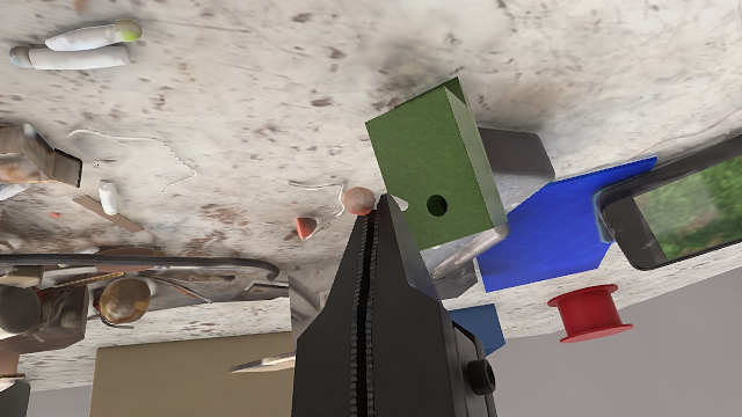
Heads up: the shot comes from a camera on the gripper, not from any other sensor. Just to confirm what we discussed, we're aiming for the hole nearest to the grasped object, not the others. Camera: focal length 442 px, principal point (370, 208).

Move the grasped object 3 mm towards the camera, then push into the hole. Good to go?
Not yet. Tilt the grasped object's rear end 6° down in the image and 2° towards the camera, pivoting on its leading end. Then make that move, and push it straight in.
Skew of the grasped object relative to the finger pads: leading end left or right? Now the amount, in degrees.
1° right
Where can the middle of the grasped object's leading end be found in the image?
(403, 206)
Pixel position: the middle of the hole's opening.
(436, 205)
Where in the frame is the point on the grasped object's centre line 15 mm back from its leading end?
(378, 202)
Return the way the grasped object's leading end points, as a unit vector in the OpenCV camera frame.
[0.45, 0.06, 0.89]
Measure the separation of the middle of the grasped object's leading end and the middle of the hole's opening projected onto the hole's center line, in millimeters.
20
